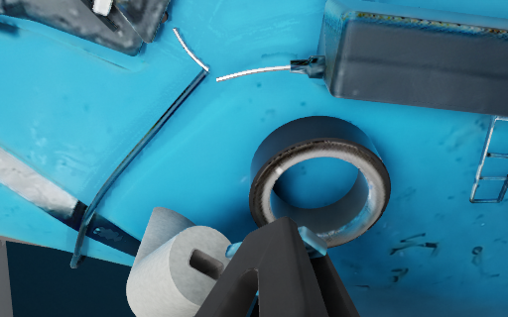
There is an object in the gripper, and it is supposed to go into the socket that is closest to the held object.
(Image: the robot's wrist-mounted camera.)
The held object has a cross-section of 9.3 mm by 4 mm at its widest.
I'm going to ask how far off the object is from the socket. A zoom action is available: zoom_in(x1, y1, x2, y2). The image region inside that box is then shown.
zoom_in(170, 117, 370, 317)
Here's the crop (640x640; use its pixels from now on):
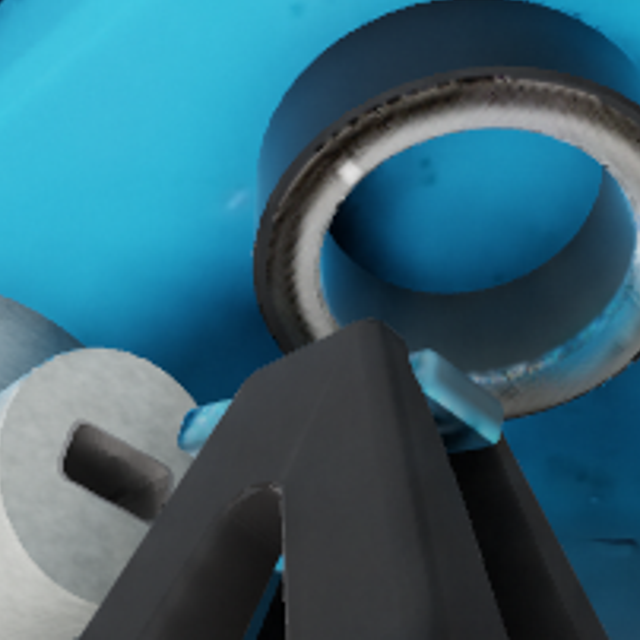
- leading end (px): (214, 451)
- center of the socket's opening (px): (117, 472)
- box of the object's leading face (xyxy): [169, 406, 257, 496]
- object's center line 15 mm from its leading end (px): (333, 426)
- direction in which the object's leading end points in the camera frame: [-0.66, 0.30, 0.68]
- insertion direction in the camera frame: [-0.58, 0.45, 0.68]
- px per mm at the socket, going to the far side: 8.8
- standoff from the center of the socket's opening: 15.5 mm
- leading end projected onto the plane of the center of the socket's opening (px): (125, 497)
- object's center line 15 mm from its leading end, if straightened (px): (318, 398)

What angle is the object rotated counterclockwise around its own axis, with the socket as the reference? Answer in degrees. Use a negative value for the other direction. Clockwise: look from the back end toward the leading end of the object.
1

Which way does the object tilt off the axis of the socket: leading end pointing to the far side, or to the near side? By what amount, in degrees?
1 degree to the near side

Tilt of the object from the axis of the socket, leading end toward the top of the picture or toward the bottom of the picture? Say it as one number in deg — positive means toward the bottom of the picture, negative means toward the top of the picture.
-10

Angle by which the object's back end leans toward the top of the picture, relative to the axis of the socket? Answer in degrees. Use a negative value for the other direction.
-10
